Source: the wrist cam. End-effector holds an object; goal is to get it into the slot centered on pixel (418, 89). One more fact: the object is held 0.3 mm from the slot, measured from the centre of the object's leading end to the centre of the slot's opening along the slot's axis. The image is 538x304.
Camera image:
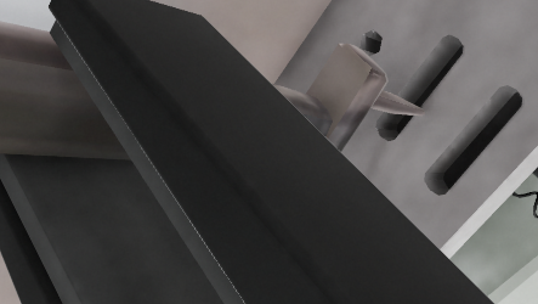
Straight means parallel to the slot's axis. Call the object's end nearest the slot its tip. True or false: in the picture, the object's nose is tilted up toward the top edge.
False

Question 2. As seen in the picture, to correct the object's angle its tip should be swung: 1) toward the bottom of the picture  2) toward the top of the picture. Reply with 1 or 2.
2

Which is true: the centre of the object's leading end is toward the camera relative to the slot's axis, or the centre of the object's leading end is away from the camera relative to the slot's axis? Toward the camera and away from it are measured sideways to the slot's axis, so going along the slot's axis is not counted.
away

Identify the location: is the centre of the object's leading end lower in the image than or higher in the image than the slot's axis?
lower

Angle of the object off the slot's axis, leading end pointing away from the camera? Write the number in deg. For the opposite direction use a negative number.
-4

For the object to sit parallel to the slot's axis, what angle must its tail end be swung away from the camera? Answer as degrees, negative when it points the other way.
-4

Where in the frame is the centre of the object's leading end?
(391, 150)

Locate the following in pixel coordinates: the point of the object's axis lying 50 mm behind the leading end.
(235, 127)

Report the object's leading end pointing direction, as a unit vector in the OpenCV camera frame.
[0.59, 0.10, 0.80]

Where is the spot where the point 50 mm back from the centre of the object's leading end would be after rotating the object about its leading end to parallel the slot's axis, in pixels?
(246, 141)

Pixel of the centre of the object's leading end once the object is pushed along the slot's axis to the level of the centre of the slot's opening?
(392, 150)

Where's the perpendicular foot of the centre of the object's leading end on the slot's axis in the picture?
(417, 89)
